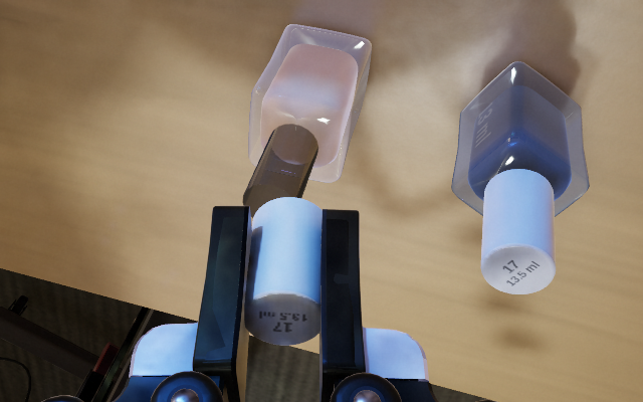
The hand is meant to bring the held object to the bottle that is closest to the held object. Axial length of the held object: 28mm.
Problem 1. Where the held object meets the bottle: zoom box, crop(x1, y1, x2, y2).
crop(150, 140, 400, 390)
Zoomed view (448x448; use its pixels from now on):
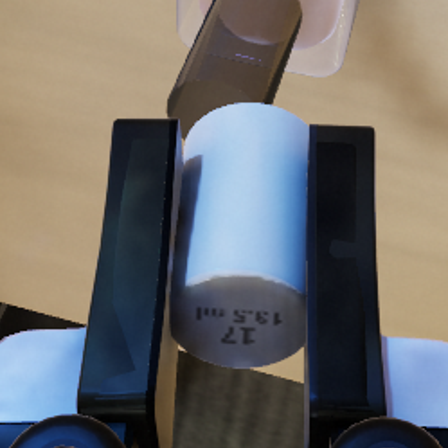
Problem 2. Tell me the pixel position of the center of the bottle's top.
x=214, y=118
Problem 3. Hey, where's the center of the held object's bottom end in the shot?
x=252, y=154
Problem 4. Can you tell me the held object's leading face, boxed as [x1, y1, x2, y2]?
[184, 101, 320, 203]
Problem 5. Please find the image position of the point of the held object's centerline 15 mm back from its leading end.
x=245, y=240
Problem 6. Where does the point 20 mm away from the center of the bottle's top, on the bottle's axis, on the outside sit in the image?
x=171, y=224
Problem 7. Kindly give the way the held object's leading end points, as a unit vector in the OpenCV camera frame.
[0.02, -0.65, 0.76]
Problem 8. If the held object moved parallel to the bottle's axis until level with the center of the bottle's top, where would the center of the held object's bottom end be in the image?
x=267, y=113
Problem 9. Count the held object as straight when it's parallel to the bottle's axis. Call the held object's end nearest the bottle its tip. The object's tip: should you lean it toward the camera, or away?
toward
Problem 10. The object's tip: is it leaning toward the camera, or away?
away
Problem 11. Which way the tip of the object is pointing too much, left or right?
It points too much to the left.
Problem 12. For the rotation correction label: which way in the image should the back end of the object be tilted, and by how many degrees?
Left, 10°
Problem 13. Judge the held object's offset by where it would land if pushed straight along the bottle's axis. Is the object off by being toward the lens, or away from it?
Toward the lens, 4.3 mm.
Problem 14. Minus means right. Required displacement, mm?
6.3 mm
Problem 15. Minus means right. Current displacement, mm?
-6.3 mm
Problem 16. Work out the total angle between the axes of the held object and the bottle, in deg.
11
